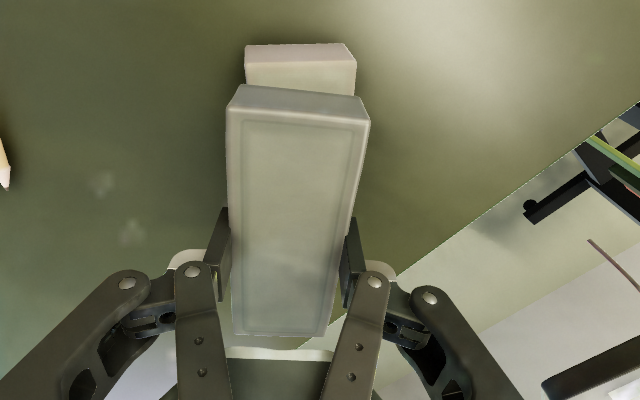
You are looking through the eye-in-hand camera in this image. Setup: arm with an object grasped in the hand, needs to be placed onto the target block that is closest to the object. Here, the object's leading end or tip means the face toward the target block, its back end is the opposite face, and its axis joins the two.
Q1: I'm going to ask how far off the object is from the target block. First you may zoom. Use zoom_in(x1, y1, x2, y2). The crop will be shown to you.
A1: zoom_in(50, 0, 430, 380)
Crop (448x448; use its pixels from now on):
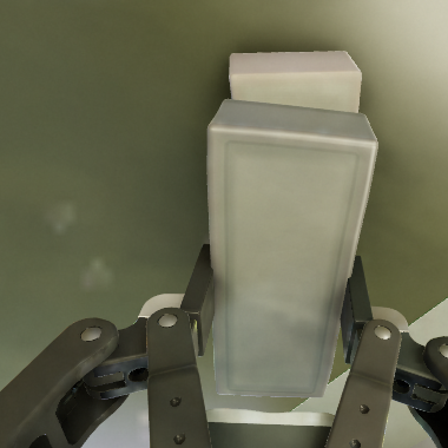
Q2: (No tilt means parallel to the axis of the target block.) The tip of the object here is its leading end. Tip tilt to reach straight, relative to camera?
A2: 7.1° toward the camera.
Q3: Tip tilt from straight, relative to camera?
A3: 7.1° away from the camera.
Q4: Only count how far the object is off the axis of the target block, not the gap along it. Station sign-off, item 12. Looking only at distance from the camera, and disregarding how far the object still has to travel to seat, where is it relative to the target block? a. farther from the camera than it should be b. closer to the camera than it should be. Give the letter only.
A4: a
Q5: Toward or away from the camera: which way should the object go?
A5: Toward the camera
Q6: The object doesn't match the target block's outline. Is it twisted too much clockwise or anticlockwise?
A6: clockwise
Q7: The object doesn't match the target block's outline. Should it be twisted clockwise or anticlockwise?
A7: anticlockwise
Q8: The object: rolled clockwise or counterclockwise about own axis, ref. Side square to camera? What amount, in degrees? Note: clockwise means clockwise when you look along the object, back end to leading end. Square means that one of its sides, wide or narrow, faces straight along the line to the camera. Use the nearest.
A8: 1.5° clockwise
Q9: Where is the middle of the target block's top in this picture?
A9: (298,210)
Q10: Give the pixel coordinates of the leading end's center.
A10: (282,250)
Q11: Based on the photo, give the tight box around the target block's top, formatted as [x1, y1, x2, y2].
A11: [230, 72, 364, 303]
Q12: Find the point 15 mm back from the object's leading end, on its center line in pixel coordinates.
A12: (281,272)
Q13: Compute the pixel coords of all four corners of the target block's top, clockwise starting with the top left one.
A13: (230,75), (364,72), (341,294), (254,303)
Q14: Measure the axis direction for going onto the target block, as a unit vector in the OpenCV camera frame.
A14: [-0.16, -0.64, 0.75]
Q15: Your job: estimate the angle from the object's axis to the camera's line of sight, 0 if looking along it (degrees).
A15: 36.3
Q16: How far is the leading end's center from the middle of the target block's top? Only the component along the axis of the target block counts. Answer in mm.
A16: 19.2 mm
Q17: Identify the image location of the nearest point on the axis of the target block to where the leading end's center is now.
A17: (304,237)
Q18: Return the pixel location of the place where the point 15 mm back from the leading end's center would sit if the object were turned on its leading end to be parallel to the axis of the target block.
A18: (286,275)
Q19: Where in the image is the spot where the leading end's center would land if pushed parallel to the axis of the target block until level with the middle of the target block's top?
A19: (279,223)
